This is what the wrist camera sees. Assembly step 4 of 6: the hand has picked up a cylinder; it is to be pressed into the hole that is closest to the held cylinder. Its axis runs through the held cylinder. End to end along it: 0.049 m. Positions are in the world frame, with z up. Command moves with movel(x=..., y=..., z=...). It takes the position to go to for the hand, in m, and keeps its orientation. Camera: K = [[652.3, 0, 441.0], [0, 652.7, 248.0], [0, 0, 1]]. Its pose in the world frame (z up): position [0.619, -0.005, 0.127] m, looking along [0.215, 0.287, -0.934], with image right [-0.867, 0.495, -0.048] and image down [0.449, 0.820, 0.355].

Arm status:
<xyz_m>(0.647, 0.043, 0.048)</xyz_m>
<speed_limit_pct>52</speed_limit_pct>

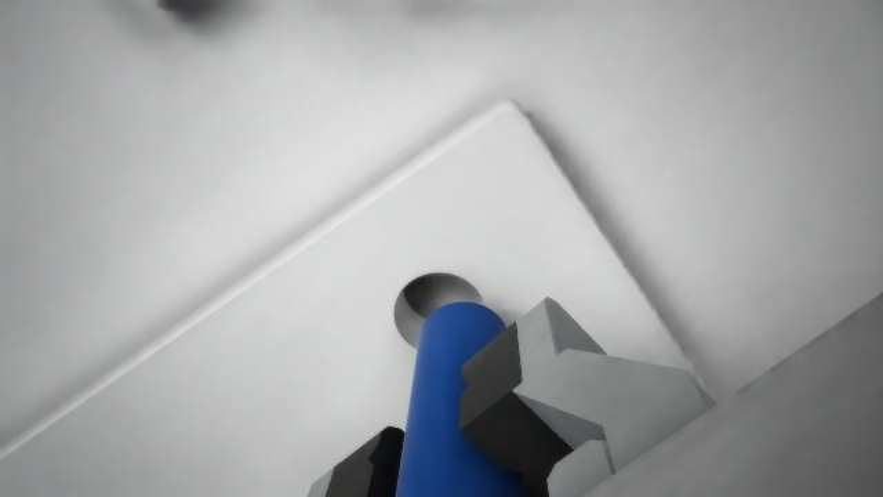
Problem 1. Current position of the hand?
(0.647, 0.043, 0.048)
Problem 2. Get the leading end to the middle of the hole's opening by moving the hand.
movel(x=0.650, y=0.039, z=0.042)
